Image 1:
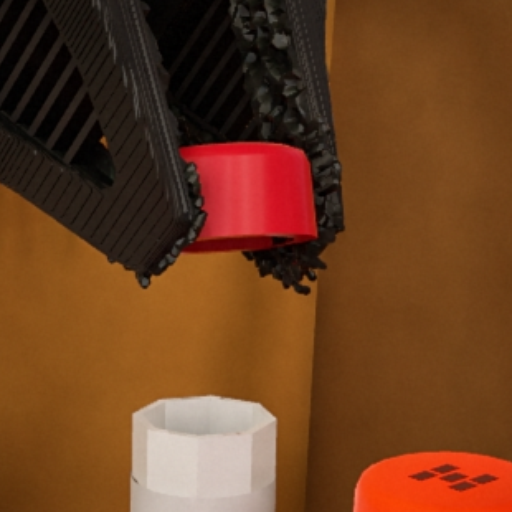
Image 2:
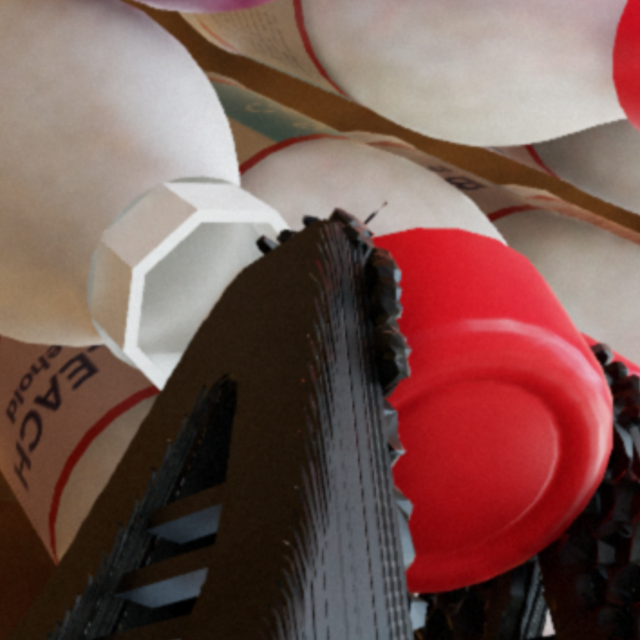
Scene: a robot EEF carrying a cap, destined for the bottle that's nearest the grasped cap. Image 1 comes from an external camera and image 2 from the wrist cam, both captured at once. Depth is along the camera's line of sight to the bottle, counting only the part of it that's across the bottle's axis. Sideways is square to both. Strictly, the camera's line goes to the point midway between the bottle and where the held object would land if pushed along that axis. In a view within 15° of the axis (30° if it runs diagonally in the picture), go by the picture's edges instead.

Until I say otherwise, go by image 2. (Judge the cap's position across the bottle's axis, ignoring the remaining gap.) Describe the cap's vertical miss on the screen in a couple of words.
Too far up

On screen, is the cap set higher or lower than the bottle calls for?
higher

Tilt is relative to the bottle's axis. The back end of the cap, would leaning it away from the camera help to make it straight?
Yes

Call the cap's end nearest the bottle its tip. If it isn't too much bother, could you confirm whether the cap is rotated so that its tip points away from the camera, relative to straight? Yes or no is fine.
Yes

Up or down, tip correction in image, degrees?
Down 18.3°
